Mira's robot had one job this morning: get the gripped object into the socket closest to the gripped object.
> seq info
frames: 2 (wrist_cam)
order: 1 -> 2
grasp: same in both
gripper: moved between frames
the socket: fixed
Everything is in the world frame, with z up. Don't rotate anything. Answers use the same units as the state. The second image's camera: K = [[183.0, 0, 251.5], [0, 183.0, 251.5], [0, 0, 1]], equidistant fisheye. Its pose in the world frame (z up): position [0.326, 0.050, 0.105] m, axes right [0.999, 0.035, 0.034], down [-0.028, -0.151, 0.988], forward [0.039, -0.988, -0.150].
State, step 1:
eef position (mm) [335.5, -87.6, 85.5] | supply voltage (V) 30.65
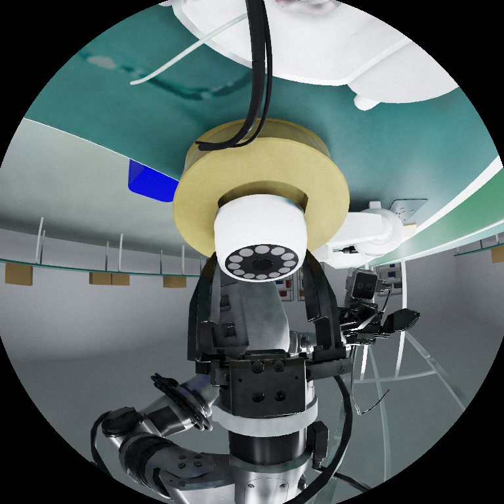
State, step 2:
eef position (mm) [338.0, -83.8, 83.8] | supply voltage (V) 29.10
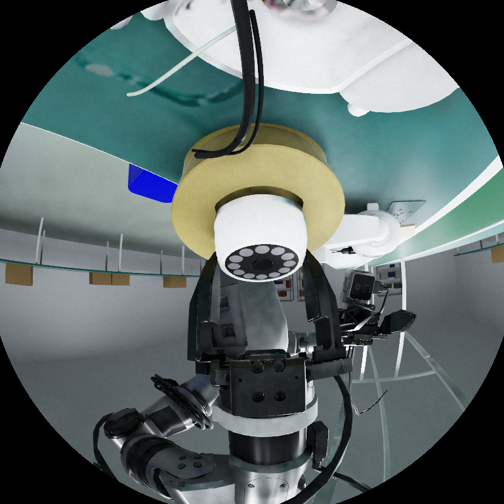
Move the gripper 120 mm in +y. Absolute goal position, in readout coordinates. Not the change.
[338.0, 36.2, 83.8]
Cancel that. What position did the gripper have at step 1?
[335.5, -87.6, 85.5]
